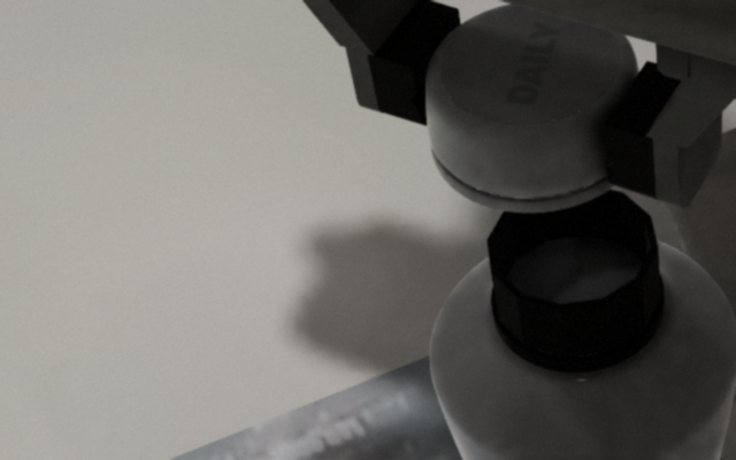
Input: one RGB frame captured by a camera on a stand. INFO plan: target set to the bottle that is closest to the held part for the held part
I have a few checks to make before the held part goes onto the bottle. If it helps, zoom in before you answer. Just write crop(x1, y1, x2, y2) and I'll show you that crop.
crop(316, 0, 736, 420)
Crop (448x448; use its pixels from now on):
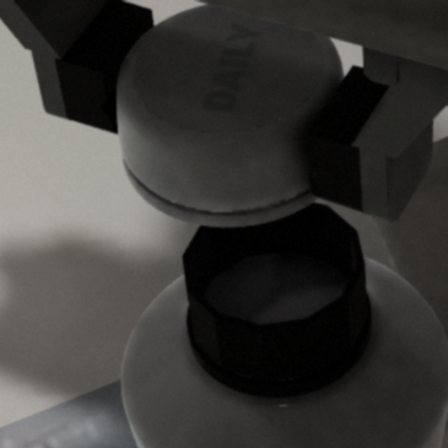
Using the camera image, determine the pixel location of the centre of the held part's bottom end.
(236, 146)
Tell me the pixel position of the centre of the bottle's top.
(272, 260)
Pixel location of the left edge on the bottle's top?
(181, 270)
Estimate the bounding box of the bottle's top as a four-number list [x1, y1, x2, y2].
[182, 195, 364, 329]
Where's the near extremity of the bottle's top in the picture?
(280, 329)
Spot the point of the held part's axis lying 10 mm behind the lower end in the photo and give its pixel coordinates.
(231, 105)
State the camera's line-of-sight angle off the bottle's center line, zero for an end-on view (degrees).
42.7
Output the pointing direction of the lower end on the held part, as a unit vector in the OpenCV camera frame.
[0.15, 0.68, 0.71]
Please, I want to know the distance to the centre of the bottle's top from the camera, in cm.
35.6 cm
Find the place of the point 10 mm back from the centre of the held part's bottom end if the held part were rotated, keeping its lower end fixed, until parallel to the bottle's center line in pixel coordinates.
(231, 105)
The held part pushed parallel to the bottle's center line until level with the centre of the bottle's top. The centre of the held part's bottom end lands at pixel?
(250, 268)
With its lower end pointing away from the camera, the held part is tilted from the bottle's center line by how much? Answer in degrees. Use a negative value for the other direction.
-0.2
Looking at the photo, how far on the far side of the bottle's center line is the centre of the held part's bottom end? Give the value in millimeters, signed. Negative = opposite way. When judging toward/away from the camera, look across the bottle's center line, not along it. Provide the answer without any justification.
-1
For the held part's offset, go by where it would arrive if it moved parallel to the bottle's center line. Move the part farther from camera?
Yes
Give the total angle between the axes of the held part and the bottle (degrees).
0.5
